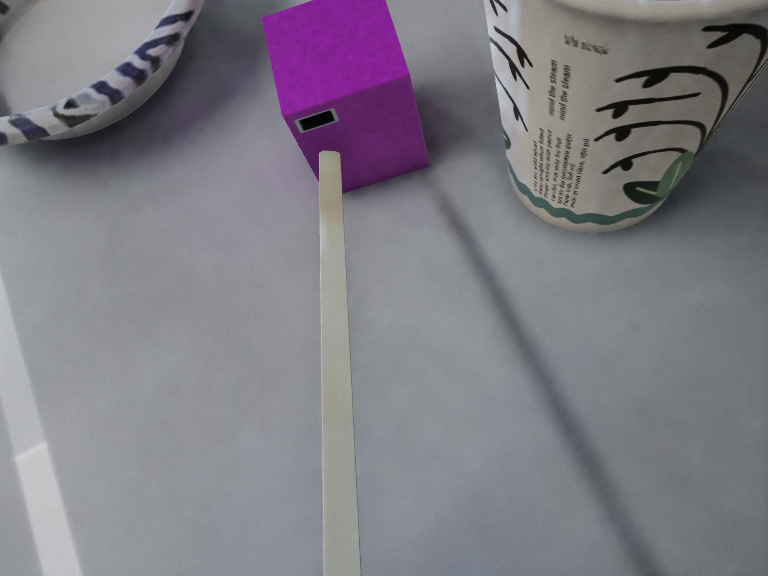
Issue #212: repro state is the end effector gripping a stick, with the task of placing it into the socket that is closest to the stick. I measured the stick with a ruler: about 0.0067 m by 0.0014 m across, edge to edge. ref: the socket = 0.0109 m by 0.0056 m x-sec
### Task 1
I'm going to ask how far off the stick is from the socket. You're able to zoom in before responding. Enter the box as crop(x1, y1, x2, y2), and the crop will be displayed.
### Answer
crop(240, 60, 390, 210)
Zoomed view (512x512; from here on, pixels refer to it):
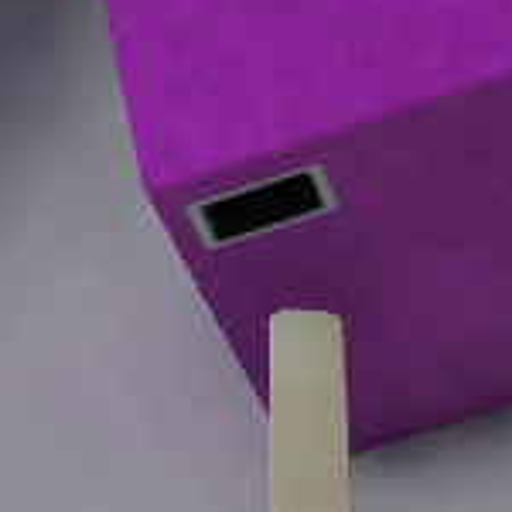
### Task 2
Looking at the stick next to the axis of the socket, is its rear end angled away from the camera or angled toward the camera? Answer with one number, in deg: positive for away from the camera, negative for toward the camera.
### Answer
-18
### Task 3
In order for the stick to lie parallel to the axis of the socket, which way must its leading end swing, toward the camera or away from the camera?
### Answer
toward
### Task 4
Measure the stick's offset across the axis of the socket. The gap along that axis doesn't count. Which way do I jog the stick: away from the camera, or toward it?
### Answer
toward
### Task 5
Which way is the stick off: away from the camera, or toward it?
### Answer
away
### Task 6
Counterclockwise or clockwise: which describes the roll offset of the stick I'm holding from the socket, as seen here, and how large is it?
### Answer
Clockwise, 19°.
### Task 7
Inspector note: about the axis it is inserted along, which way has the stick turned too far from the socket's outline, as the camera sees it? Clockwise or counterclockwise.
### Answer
clockwise
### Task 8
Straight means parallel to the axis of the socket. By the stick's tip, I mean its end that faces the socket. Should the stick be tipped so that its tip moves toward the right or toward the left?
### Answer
Its tip should move toward the left.
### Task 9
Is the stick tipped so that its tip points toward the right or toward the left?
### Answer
Its tip points toward the right.
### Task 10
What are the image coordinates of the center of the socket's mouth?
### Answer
[262, 207]
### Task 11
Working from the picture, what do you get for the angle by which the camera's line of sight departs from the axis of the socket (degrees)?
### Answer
50
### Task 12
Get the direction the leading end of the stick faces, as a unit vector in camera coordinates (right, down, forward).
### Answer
[-0.08, -0.75, 0.66]
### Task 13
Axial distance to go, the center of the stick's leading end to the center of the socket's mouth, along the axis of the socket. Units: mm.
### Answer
12.3 mm
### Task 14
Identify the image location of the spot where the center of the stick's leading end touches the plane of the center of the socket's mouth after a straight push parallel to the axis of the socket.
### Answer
[281, 211]
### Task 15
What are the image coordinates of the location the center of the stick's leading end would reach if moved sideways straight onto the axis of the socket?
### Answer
[287, 311]
